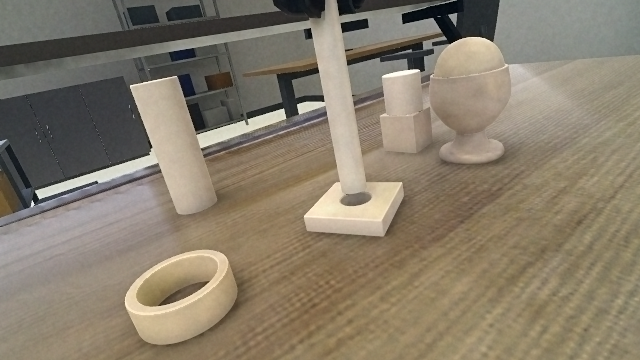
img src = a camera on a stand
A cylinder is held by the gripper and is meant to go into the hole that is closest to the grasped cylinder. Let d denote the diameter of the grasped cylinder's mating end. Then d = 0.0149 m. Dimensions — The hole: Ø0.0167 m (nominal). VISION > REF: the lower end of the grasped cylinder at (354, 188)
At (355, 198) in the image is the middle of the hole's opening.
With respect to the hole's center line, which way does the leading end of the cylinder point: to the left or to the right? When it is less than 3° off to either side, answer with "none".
none
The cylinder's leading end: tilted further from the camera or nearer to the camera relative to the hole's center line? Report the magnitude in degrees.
Nearer, 1°
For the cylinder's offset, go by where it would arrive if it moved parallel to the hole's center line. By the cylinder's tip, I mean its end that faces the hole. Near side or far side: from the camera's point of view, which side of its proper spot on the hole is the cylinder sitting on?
Far side
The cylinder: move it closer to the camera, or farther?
Closer
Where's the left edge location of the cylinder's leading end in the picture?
(341, 191)
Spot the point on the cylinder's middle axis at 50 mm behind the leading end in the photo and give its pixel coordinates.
(339, 103)
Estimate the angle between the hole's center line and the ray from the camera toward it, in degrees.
65°
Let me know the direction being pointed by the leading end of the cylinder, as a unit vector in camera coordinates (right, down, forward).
[0.20, 0.92, 0.34]
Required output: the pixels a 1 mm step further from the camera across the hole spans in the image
0.8
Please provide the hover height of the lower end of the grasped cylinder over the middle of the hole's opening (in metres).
0.001 m
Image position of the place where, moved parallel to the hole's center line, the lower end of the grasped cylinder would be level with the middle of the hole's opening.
(354, 190)
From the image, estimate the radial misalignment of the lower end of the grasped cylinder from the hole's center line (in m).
0.011 m
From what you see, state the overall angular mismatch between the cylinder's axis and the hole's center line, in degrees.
1°
